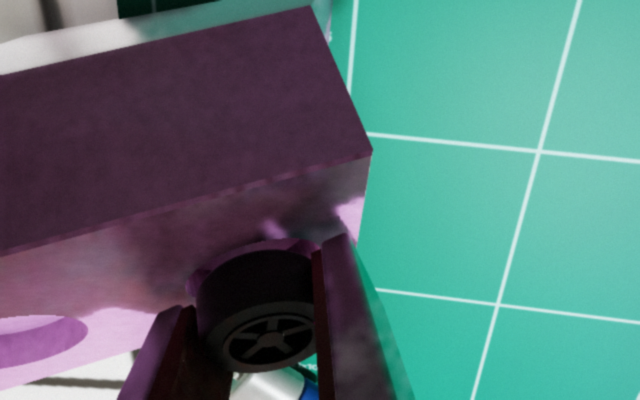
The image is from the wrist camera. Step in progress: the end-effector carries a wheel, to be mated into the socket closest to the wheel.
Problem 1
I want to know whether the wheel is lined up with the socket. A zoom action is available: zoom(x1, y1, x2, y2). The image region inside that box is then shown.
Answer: zoom(110, 120, 390, 400)
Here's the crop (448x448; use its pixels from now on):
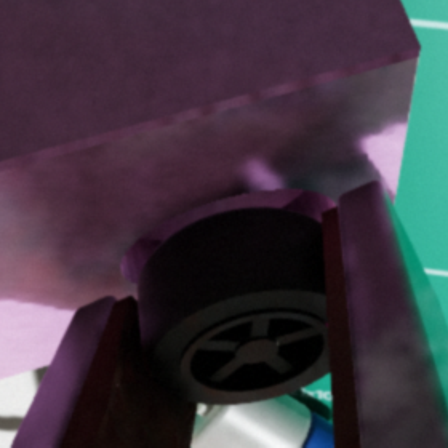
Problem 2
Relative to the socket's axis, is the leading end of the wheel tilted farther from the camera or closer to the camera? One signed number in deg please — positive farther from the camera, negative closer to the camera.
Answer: 16
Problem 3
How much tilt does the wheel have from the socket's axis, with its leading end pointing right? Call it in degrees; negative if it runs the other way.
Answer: 4
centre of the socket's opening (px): [231, 242]
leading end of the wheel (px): [241, 270]
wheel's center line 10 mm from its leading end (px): [255, 343]
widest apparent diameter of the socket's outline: 224 px
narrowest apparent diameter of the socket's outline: 80 px
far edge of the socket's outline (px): [241, 277]
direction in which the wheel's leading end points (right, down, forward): [-0.23, -0.70, 0.67]
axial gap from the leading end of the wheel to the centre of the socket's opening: 3.7 mm
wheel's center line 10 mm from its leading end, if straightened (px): [264, 351]
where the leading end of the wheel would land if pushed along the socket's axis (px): [233, 241]
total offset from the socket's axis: 0.3 mm
